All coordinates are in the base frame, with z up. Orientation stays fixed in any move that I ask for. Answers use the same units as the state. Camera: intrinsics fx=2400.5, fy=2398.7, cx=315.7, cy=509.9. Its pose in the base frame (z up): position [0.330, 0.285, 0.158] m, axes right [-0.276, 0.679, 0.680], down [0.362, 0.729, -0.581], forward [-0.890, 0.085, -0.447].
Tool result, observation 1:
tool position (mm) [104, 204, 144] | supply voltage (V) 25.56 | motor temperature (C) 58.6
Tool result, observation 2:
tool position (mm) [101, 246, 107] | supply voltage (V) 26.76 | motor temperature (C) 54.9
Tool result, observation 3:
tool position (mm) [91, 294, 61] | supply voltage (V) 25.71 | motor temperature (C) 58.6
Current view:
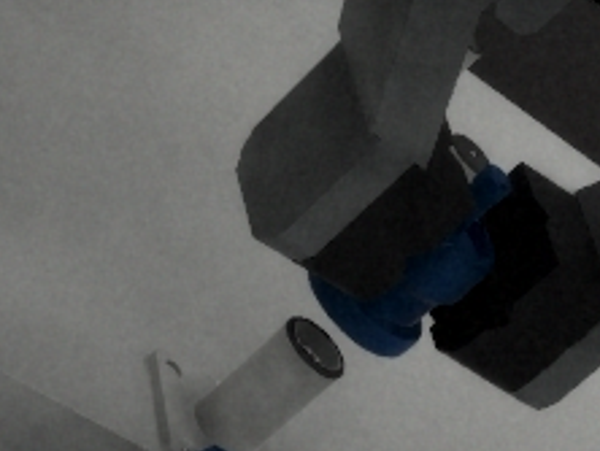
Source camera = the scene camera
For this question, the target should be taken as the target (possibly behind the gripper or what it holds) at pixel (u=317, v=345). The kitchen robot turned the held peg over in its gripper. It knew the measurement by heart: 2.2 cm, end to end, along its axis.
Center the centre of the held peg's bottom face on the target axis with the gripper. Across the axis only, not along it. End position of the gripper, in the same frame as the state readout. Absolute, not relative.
[95, 294, 61]

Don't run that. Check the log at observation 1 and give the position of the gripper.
[104, 204, 144]

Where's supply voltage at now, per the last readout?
25.71 V

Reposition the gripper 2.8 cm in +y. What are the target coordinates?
[91, 322, 61]
